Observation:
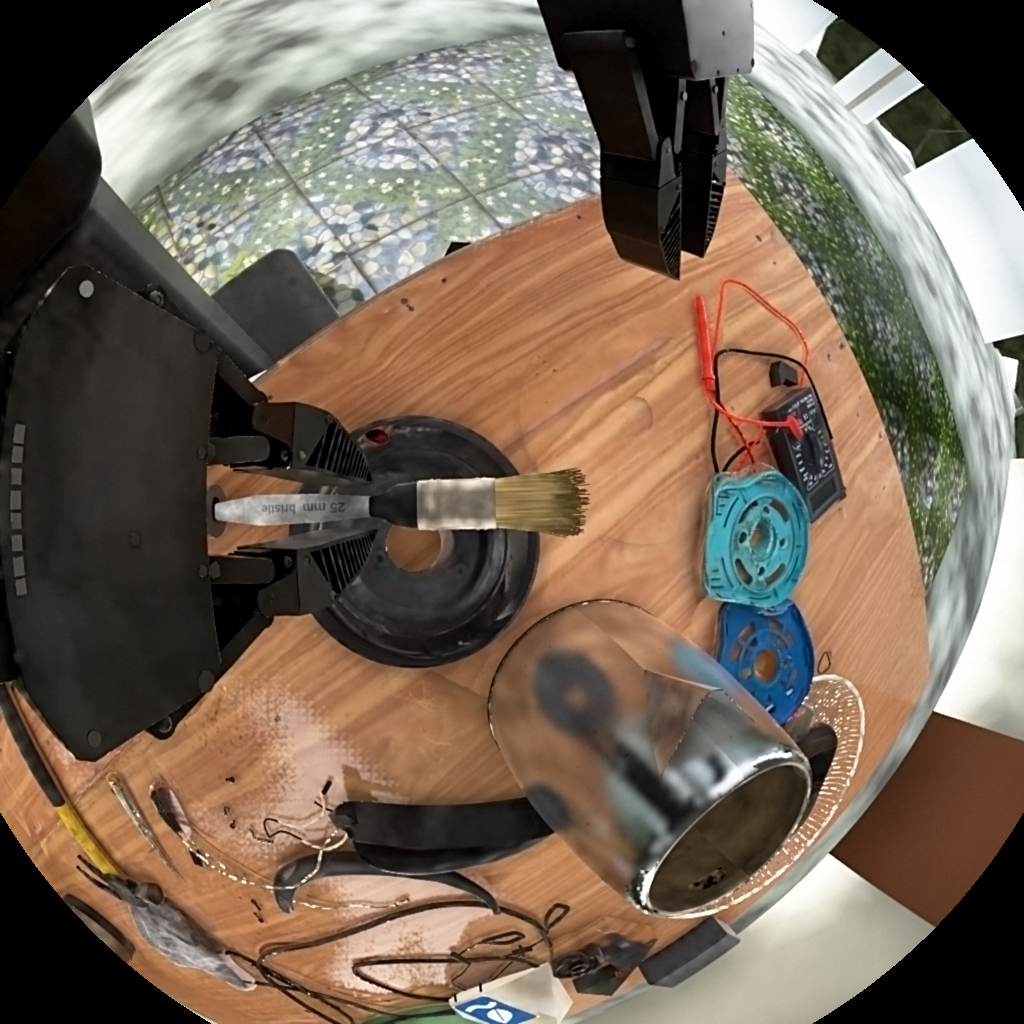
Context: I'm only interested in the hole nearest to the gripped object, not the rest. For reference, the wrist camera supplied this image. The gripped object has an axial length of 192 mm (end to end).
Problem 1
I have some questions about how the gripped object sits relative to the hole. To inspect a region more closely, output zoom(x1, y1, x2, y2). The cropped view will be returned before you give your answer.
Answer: zoom(180, 430, 320, 570)
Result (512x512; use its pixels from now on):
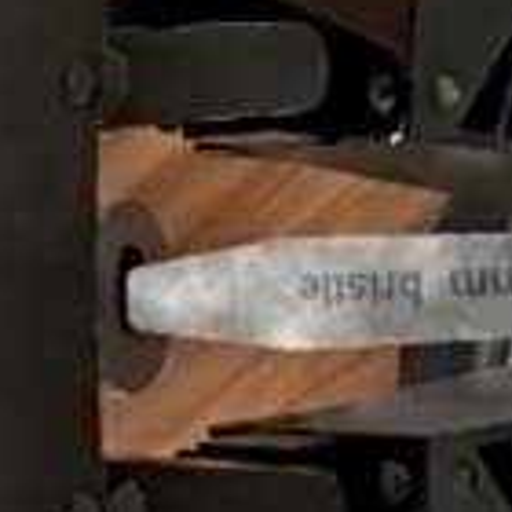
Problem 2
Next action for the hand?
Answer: Swing the gripped object's tail end 13.6 degrees farther from the camera, pivoting on its leading end. Move the gripped object 7 mm farther from the camera. Then guide it straight in.
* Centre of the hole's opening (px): (131, 296)
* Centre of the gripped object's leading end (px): (140, 298)
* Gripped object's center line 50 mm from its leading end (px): (404, 289)
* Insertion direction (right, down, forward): [-0.98, 0.02, -0.21]
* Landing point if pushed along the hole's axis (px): (110, 299)
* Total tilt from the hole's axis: 13.6 degrees
